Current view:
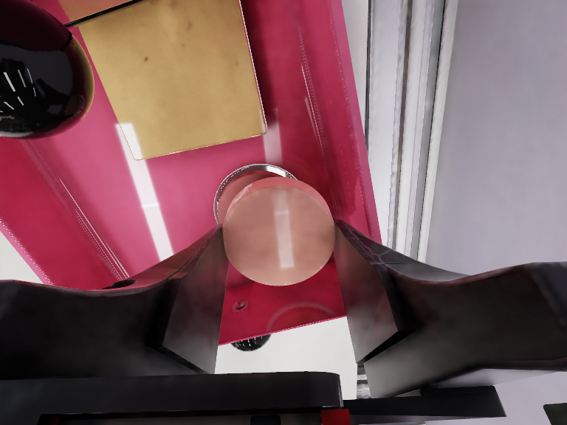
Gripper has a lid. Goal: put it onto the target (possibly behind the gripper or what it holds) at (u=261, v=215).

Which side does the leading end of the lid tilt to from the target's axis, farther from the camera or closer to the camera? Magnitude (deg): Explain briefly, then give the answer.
Leading end at (278, 227)
10 mm back along its center line: (278, 237)
If it were straight, that would be at (279, 237)
The difference has a component of 0.3 px closer to the camera
At about 1.77 px/mm, that's 0.3 / 1.77 = 0.2 mm
Its back end leans asin(0.2 / 10) = 1° that way, so its leading end points farther from the camera
Final answer: 1° farther

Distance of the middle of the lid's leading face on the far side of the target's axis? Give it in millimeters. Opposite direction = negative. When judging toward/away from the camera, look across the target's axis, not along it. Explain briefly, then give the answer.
Leading end at (278, 227), target at (261, 215)
Gap along the axis ≈ 11.5 mm
Pushed straight on, it lands at (278, 218)
Its miss has a component of 2.3 px farther from the camera
Scale that way ≈ 1.61 px/mm
Offset = 2.3 / 1.61 = 1.4 mm
Final answer: 1.4

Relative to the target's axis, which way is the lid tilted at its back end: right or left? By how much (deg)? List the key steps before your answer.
Leading end at (278, 227)
10 mm back along its center line: (278, 237)
If it were straight, that would be at (279, 237)
The difference has a component of 0.2 px left
At about 2.03 px/mm, that's 0.2 / 2.03 = 0.1 mm
Its back end leans asin(0.1 / 10) = 1° that way, so its leading end points right
Final answer: 1° left

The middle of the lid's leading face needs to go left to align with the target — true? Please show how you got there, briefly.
Leading end at (278, 227), target at (261, 215)
Gap along the axis ≈ 11.5 mm
Pushed straight on, it lands at (278, 218)
Its miss has a component of 17.7 px right
Scale that way ≈ 1.79 px/mm
Offset = 17.7 / 1.79 = 9.9 mm
Final answer: Yes

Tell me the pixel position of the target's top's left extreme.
(216, 213)

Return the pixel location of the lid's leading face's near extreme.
(281, 176)

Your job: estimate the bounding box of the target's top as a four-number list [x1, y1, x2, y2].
[217, 173, 304, 251]

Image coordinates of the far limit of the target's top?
(260, 252)

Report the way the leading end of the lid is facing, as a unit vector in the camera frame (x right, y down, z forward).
[-0.02, -0.40, 0.91]

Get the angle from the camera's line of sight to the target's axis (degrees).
25

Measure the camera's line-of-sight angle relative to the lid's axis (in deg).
27
